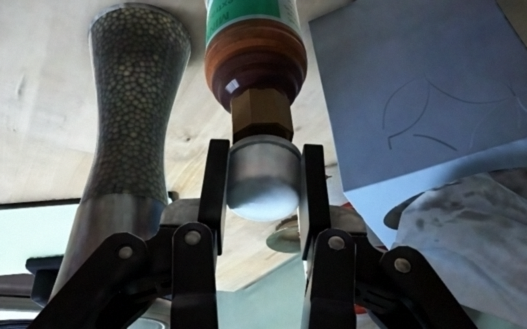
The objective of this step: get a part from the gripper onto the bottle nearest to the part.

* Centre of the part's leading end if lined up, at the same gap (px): (263, 152)
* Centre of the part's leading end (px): (264, 161)
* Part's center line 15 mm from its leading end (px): (263, 191)
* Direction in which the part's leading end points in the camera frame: [0.02, -0.75, 0.66]
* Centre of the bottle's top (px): (262, 141)
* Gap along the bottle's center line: 5.1 mm
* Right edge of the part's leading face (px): (302, 160)
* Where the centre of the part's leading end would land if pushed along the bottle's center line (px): (263, 150)
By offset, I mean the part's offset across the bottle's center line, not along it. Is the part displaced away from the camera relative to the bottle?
Yes
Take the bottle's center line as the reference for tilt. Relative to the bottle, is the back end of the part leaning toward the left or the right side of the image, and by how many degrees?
Toward the left side, 5 degrees
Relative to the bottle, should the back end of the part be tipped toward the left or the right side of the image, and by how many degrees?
Toward the right side, 5 degrees
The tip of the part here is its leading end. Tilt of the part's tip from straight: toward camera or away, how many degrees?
Away, 10°
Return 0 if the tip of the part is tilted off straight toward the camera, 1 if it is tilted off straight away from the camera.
1
